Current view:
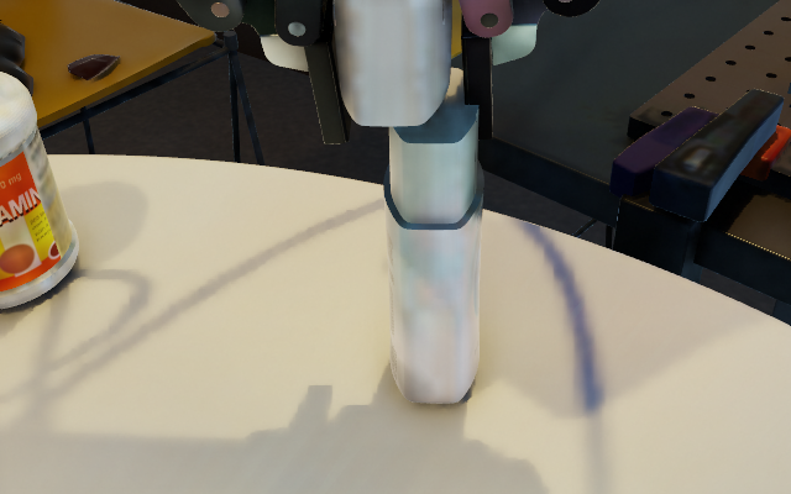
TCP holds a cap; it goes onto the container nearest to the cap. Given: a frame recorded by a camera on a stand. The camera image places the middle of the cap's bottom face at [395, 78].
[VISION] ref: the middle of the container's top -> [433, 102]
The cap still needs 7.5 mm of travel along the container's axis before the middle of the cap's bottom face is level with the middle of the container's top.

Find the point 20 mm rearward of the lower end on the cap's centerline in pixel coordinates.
[392, 9]
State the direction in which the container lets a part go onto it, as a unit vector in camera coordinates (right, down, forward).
[0.03, 0.77, 0.64]
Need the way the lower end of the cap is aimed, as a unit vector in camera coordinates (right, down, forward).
[0.04, 0.75, 0.67]
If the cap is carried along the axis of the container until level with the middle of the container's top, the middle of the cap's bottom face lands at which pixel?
[396, 102]
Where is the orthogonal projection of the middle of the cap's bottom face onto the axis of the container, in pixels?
[432, 78]
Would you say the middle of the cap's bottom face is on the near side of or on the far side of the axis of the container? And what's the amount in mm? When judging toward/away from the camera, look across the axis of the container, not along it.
far side, 0.6 mm
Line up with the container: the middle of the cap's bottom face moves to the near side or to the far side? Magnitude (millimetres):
near side, 0.6 mm
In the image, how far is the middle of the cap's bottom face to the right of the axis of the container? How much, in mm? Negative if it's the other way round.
-9.9
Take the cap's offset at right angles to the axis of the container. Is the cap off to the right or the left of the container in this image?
The left
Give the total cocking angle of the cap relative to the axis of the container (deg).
2°
